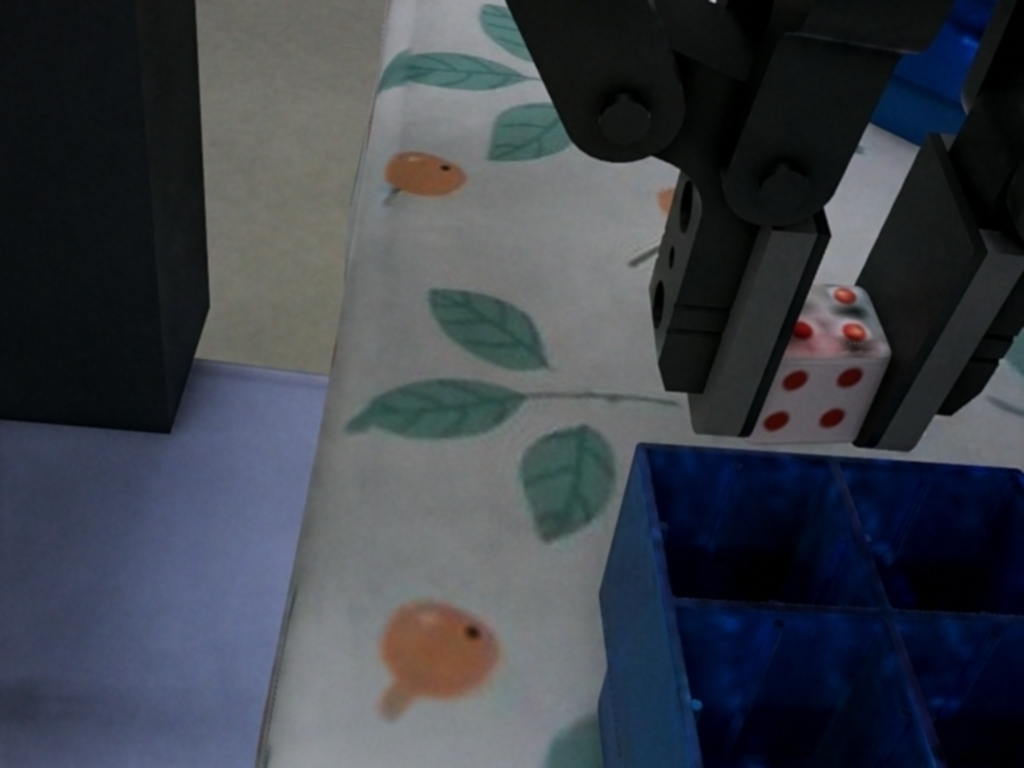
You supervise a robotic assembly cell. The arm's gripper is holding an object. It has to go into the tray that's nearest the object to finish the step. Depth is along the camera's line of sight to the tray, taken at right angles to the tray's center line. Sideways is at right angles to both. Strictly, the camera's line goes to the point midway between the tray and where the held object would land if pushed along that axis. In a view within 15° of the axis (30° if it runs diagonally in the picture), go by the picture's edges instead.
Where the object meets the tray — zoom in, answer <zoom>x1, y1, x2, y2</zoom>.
<zoom>570, 240, 1020, 690</zoom>
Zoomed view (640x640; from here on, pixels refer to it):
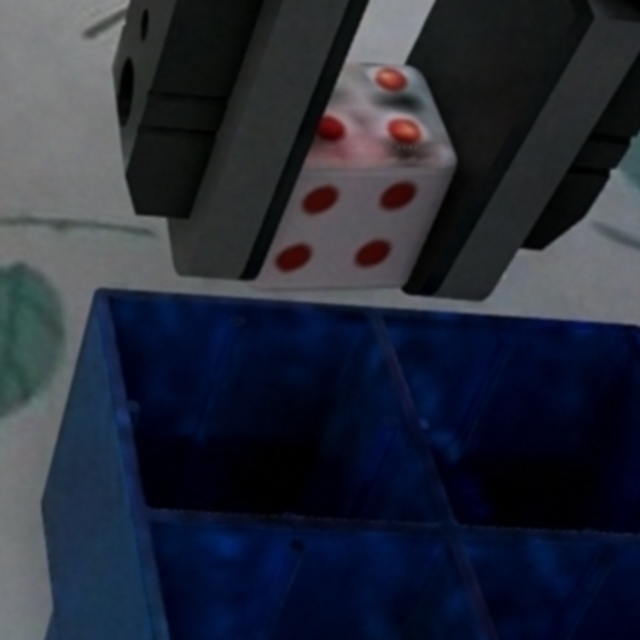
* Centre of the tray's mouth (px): x=266, y=403
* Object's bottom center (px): x=309, y=242
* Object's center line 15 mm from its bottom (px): x=354, y=120
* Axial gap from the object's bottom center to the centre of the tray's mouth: 18 mm
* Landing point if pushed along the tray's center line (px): x=263, y=371
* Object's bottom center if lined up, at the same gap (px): x=313, y=273

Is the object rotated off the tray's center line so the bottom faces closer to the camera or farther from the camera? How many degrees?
0°

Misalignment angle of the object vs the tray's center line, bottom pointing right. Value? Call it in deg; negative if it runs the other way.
0

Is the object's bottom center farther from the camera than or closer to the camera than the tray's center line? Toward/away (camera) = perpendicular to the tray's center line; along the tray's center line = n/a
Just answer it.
Farther

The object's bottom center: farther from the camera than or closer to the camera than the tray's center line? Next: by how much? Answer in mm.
Farther, 4 mm
